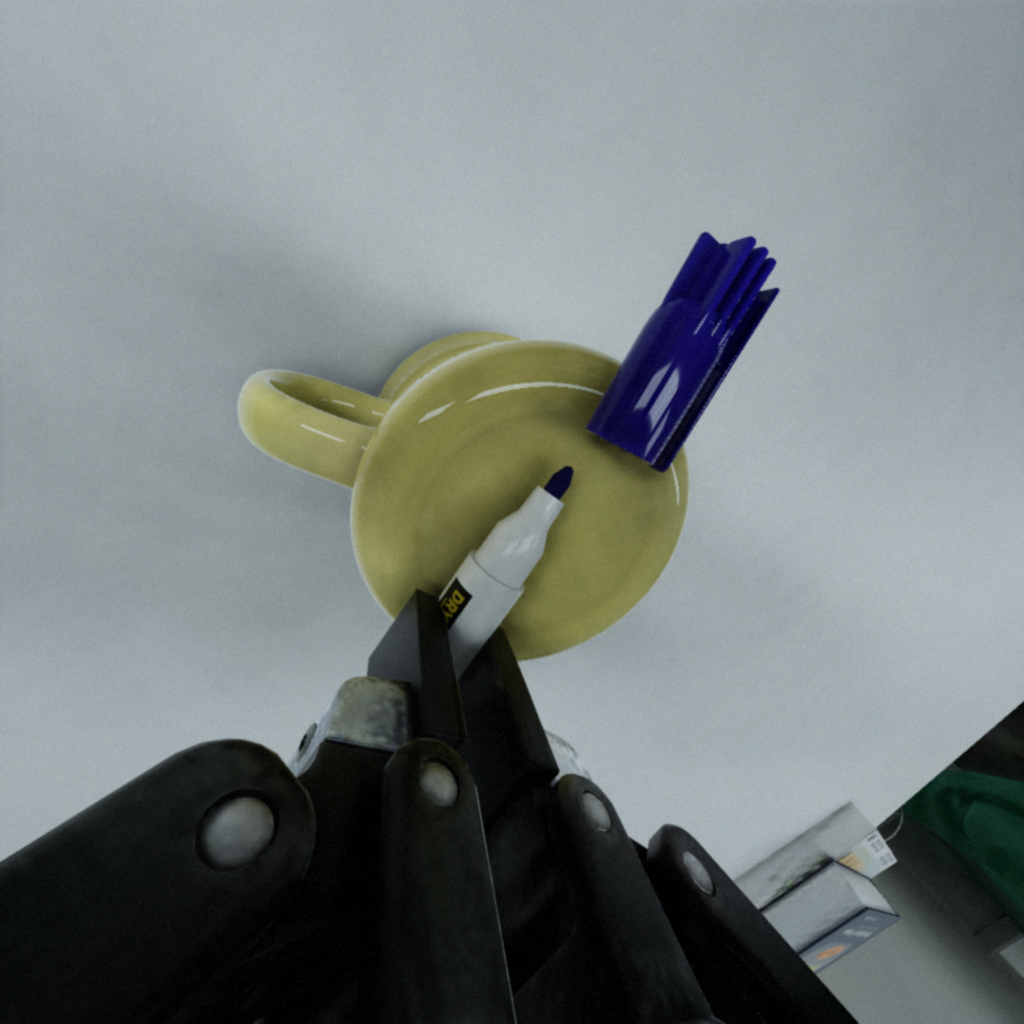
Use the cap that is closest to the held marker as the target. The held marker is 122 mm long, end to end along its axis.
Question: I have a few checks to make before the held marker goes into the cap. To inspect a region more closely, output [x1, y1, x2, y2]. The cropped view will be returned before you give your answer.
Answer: [480, 380, 700, 600]
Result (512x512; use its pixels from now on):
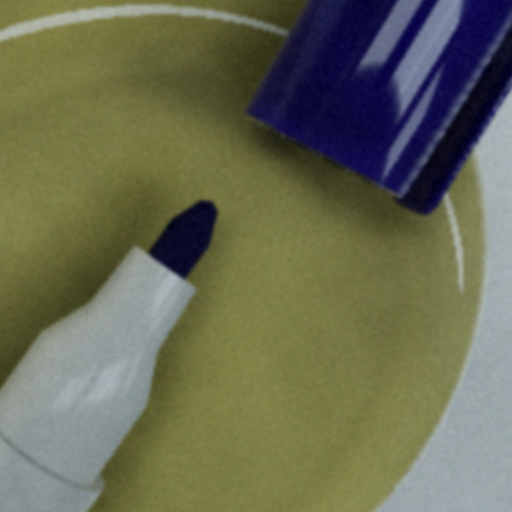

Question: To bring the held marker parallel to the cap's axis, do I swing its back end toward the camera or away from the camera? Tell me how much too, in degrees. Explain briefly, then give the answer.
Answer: If it were straight, the held marker would be seen about 95° from end-on
It's seen about 86° from end-on
Its back end leans 95 - 86 = 9° toward the camera, so its leading end points away from the camera
Answer: Away, 9°

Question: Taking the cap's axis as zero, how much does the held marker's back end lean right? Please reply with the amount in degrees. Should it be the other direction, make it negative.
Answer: -5

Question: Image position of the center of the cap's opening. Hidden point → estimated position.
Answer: [320, 156]

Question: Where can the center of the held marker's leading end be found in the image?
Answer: [212, 201]

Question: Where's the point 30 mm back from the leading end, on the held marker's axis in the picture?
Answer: [33, 454]

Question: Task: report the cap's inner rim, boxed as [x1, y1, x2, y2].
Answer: [255, 120, 388, 192]

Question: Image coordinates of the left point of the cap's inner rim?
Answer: [254, 120]

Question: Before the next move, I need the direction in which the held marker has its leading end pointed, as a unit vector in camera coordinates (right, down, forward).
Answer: [0.57, -0.81, -0.12]

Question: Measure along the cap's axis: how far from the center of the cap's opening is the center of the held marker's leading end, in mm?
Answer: 8.2 mm

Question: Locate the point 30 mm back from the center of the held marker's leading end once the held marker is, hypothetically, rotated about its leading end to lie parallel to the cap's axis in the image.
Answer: [67, 455]

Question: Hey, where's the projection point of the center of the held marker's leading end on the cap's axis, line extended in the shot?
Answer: [272, 236]

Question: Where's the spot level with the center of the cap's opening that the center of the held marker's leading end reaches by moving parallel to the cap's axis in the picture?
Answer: [257, 122]

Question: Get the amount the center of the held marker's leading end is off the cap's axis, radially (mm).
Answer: 6.6 mm
